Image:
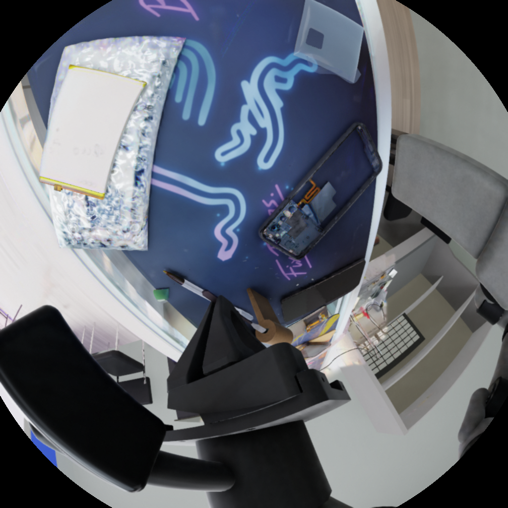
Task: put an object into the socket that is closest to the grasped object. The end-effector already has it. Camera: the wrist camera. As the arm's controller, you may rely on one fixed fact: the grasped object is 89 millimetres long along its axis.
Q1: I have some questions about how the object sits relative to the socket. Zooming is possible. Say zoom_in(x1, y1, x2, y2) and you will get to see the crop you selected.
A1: zoom_in(210, 290, 310, 390)
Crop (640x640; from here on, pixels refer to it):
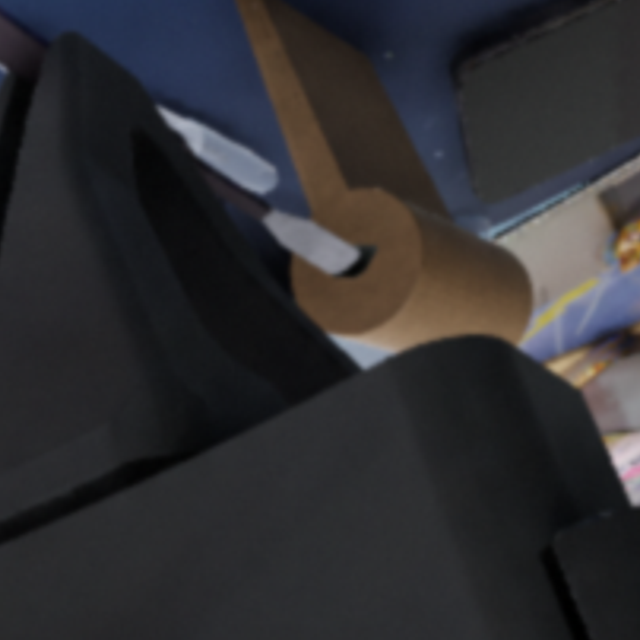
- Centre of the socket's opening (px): [354, 261]
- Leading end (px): [349, 265]
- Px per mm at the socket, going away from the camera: 4.9
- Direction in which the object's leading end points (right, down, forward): [0.53, 0.59, 0.61]
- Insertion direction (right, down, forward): [0.56, 0.50, 0.67]
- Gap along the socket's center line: 9 mm
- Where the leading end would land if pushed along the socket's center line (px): [378, 276]

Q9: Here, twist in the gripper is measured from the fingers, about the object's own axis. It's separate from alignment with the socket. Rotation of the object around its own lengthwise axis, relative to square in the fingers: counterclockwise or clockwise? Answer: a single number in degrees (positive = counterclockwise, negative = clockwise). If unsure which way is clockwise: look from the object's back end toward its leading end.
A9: 8

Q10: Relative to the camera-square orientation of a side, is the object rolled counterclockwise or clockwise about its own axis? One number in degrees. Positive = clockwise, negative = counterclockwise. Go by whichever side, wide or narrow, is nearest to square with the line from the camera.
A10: 25

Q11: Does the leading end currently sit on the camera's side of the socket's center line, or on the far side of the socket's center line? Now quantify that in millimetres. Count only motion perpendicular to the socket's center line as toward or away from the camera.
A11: 6 mm to the camera's side

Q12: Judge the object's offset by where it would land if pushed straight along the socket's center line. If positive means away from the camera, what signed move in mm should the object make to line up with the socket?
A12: +6 mm

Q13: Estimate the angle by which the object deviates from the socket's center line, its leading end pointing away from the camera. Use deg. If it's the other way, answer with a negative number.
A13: -1

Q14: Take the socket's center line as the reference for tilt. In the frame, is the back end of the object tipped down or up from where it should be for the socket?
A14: up

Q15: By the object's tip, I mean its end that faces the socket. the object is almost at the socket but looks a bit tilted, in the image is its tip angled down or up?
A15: its tip is angled down.
